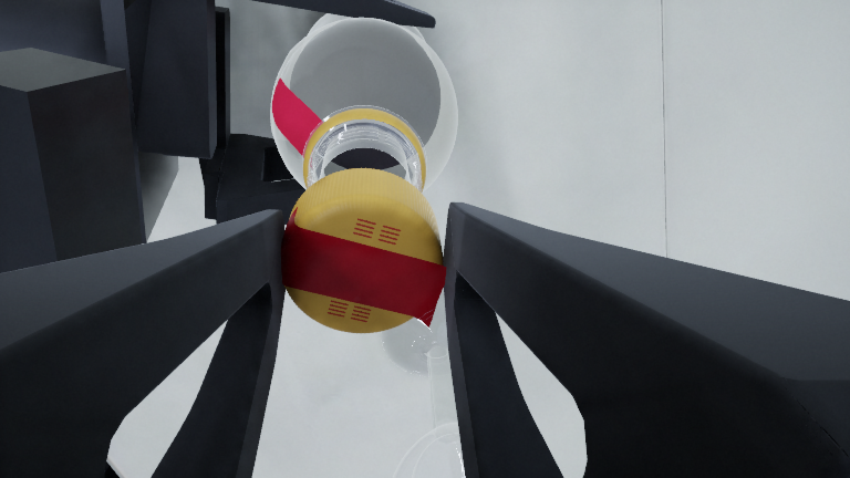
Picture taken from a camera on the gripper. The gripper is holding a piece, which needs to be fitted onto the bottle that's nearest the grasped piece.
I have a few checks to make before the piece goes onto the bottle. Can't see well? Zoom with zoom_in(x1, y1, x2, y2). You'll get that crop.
zoom_in(200, 40, 470, 310)
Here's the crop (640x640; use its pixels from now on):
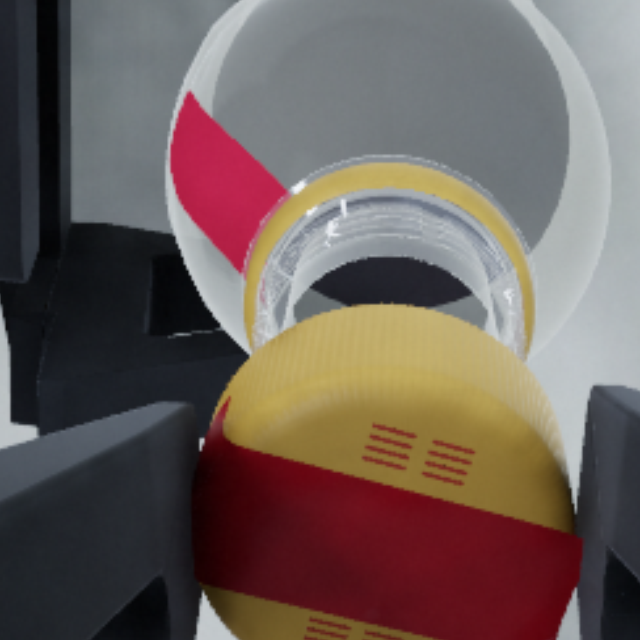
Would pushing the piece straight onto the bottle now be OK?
Yes. It's lined up and straight, so guide it straight on.
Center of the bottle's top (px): (390, 363)
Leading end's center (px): (387, 470)
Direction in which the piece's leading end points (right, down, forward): [-0.08, -0.48, 0.87]
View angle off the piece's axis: 29 deg
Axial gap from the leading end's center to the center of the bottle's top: 21 mm
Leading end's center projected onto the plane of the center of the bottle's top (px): (391, 366)
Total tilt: 0 deg
